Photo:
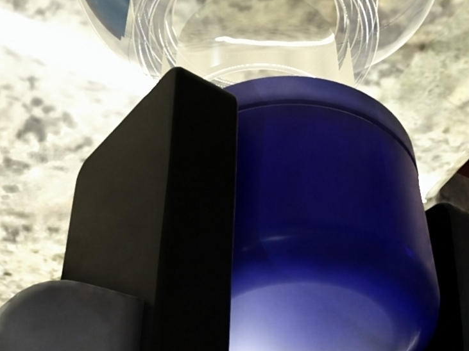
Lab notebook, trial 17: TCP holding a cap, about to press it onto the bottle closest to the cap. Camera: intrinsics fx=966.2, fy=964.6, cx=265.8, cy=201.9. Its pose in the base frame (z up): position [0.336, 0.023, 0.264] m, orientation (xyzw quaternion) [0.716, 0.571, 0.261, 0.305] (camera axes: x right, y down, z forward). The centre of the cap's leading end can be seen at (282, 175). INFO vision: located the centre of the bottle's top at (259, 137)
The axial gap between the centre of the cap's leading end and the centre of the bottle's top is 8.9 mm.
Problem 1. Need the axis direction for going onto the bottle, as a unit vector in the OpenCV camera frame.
[-0.03, -0.73, 0.68]
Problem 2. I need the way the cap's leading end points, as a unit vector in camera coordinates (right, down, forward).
[-0.04, -0.74, 0.68]
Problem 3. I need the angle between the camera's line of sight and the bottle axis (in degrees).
43
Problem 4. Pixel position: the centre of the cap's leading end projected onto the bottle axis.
(260, 188)
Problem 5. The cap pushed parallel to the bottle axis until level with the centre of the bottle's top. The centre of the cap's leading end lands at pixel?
(279, 123)
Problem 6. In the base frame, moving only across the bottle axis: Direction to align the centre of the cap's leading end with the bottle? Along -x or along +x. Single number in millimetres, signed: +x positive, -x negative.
1.6
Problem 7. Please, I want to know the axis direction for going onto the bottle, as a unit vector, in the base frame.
[0.00, 0.00, -1.00]
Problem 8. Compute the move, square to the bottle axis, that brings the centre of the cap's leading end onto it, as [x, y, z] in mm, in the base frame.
[1.6, -2.9, 0.0]
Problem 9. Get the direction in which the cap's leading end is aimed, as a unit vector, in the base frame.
[-0.01, -0.02, -1.00]
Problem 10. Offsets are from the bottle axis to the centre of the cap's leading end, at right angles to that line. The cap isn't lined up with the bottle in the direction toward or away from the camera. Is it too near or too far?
Too near
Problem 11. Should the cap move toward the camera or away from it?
away
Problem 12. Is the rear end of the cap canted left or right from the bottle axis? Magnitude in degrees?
1 degree right
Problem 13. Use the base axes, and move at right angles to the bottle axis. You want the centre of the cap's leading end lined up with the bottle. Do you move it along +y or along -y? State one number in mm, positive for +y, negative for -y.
-2.9
